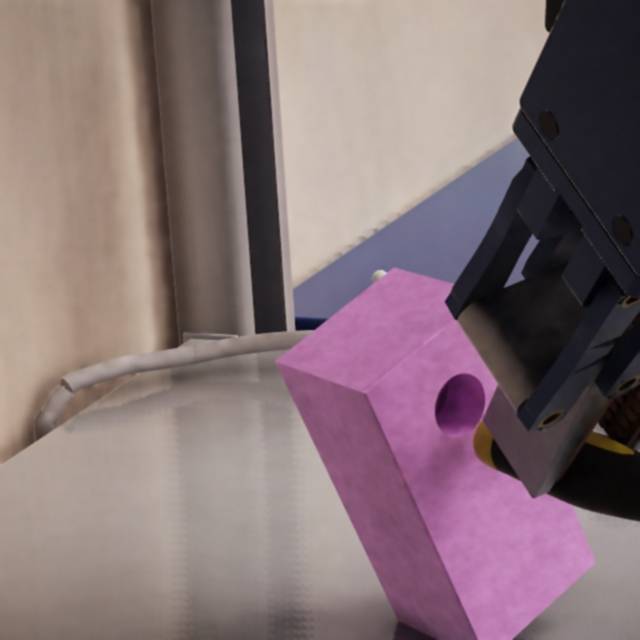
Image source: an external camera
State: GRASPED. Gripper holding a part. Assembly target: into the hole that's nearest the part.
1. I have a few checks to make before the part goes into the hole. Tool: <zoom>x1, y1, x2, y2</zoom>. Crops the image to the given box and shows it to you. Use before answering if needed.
<zoom>370, 300, 640, 570</zoom>
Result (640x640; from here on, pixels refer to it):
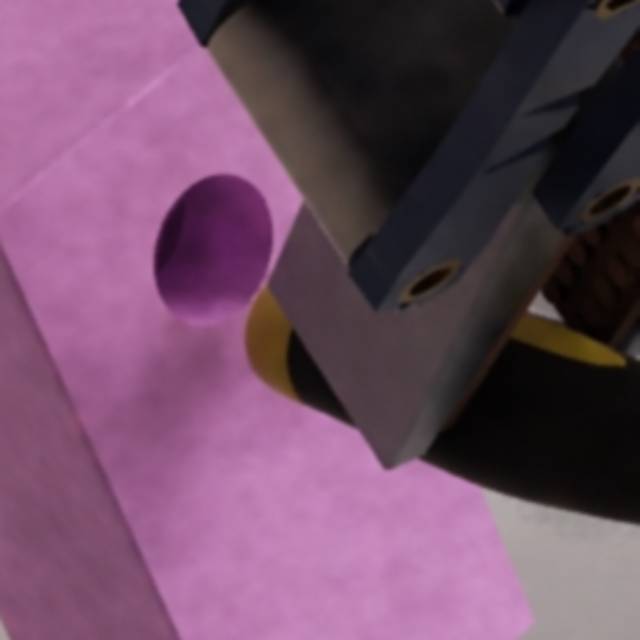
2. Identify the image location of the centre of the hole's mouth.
(213, 249)
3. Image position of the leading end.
(277, 323)
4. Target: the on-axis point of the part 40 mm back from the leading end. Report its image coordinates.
(559, 419)
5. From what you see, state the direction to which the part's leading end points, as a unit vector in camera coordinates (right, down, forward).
[-0.60, -0.18, 0.78]
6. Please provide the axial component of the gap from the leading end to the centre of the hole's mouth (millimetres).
5.9 mm
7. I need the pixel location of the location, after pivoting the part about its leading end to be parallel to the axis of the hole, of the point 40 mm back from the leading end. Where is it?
(557, 423)
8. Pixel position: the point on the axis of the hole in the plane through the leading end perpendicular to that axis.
(252, 262)
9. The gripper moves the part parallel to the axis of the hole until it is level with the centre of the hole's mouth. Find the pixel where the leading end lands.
(238, 309)
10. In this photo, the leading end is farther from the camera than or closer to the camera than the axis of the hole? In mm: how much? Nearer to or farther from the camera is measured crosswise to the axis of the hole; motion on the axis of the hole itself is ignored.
farther, 5.8 mm
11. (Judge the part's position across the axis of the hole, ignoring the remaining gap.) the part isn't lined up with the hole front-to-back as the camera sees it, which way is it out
back, away from the camera
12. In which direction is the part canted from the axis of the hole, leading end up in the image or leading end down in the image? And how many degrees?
down, 1°
